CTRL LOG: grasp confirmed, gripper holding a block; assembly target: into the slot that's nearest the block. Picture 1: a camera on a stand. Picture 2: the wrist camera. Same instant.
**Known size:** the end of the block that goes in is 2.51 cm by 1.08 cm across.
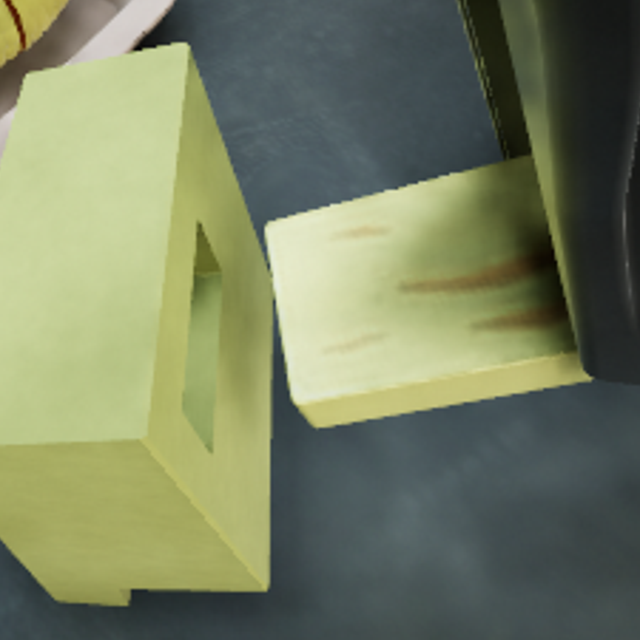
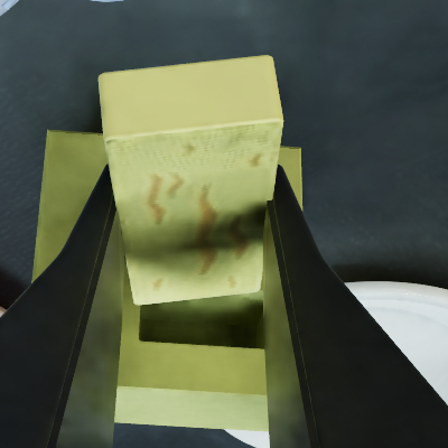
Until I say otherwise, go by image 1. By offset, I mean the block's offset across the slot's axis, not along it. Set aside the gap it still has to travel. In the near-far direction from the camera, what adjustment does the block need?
Move it nearer the camera.

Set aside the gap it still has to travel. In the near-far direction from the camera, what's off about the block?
It's too far from the camera.

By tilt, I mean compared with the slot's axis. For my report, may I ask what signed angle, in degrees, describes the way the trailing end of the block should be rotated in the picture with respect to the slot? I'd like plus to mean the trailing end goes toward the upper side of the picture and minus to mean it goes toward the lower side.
-7°
